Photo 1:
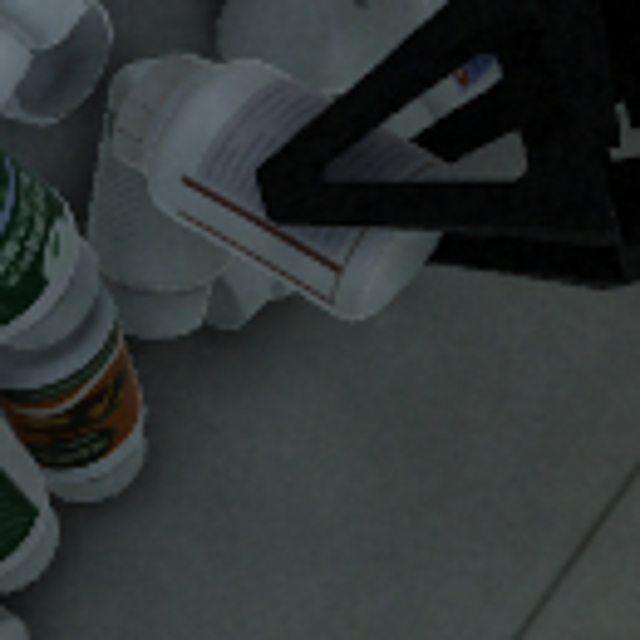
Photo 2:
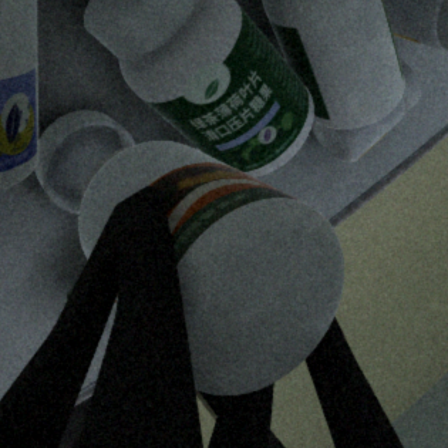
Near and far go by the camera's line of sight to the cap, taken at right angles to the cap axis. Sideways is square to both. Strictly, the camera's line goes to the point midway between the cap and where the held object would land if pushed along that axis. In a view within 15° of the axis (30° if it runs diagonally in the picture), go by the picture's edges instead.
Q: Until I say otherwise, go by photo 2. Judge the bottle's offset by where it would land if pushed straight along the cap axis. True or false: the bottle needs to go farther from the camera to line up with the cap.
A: True

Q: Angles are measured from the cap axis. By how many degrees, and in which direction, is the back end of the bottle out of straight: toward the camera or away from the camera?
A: 8°, toward the camera

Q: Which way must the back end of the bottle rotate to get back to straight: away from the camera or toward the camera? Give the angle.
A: Away from the camera, 8°
